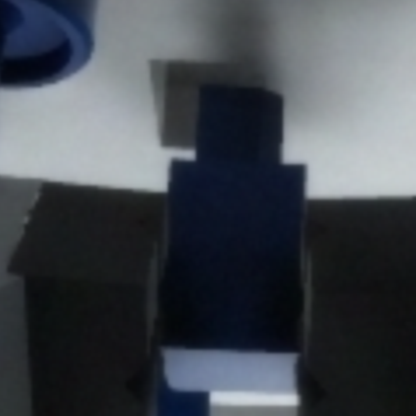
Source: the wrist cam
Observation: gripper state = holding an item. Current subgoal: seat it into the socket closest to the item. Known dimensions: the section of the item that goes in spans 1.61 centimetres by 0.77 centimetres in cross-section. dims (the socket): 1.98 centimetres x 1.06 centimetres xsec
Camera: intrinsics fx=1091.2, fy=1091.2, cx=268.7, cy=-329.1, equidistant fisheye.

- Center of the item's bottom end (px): (242, 121)
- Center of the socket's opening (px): (209, 110)
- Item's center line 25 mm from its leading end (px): (231, 370)
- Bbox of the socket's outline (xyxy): [150, 61, 264, 151]
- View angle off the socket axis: 64 degrees
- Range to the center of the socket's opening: 10.9 cm
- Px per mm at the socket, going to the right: 10.3
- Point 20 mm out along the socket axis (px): (200, 303)
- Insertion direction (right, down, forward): [0.01, -0.65, 0.76]
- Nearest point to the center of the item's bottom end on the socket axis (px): (208, 120)
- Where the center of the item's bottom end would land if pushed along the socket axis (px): (242, 111)

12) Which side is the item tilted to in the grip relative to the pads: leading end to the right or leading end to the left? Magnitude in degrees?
0 degrees

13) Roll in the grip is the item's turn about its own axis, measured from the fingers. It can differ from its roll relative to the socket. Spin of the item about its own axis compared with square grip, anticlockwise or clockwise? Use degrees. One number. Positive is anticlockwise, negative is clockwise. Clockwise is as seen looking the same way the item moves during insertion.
0
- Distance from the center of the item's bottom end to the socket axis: 0.3 cm
